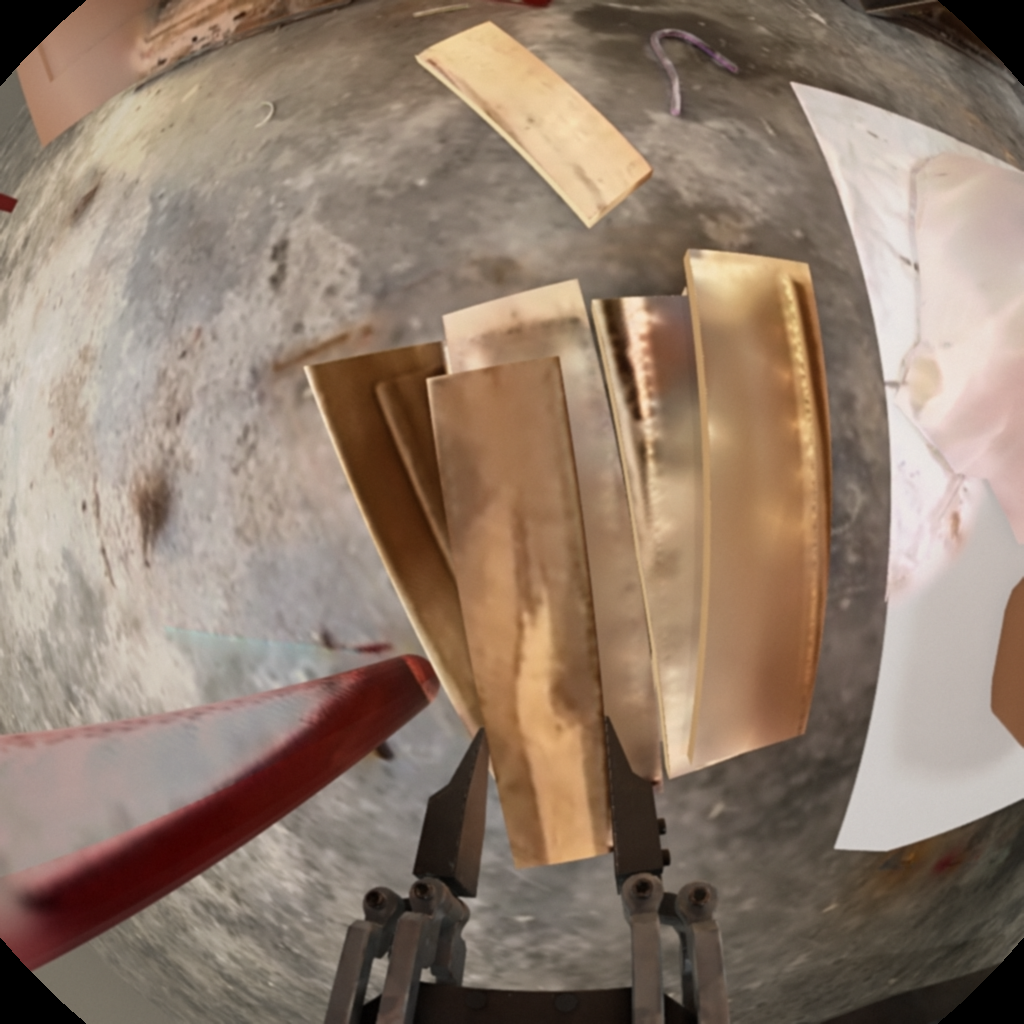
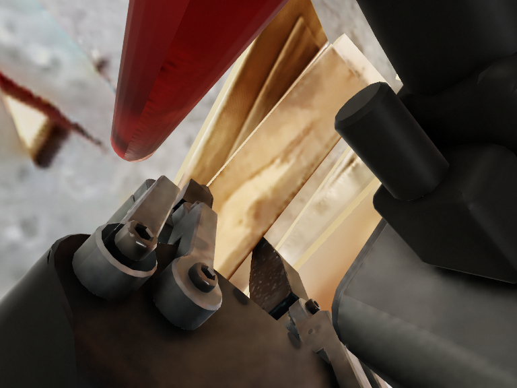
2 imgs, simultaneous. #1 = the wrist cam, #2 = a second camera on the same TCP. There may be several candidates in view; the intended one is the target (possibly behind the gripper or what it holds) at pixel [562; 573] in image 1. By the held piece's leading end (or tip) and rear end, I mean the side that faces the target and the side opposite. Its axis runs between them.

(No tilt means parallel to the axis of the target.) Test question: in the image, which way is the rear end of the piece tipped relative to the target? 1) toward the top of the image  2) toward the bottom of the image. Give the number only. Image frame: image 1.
1
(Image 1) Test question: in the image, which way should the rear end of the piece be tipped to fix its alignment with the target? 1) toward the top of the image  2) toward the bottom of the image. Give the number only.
2
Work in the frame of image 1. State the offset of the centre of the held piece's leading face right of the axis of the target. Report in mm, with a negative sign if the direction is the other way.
-6.7
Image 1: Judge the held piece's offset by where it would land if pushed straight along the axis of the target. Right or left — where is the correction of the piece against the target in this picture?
Right
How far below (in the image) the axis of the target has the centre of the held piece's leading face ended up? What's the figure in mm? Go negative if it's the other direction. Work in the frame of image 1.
23.0
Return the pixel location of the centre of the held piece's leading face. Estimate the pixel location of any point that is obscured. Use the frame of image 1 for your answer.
(539, 645)
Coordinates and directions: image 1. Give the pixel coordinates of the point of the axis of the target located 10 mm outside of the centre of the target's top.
(561, 578)
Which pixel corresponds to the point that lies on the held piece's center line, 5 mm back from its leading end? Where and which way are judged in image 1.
(538, 650)
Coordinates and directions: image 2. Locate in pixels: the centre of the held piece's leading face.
(261, 180)
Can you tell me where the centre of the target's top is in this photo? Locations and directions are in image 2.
(286, 167)
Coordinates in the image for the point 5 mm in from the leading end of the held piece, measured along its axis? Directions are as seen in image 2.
(265, 179)
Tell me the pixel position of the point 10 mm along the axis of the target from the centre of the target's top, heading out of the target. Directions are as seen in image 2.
(294, 165)
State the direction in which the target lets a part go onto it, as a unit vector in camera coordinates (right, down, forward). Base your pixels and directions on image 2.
[-0.38, 0.01, 0.93]
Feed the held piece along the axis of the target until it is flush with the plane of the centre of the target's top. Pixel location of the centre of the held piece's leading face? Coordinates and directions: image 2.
(254, 181)
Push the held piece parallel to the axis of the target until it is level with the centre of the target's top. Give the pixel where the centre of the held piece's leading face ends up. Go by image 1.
(542, 635)
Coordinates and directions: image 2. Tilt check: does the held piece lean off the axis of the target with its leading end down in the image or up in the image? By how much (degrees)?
down, 1°
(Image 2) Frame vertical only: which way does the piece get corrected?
Toward the top
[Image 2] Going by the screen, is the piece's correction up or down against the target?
The correction is up on the screen.
